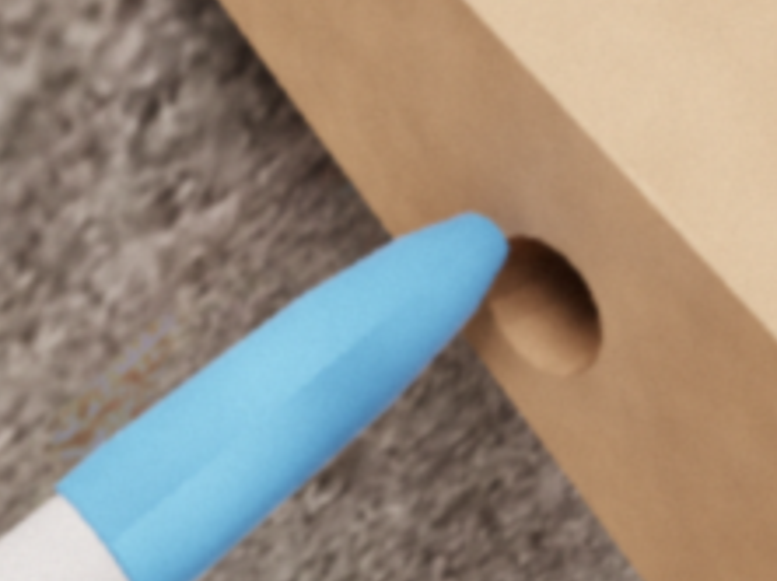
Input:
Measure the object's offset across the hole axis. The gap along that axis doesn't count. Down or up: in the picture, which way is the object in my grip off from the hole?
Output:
up

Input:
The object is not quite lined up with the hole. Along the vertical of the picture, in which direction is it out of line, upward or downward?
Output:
Upward

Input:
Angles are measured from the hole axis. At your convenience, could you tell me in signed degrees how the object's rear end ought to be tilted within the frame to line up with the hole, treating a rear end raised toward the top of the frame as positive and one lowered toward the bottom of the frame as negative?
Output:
+14.2°
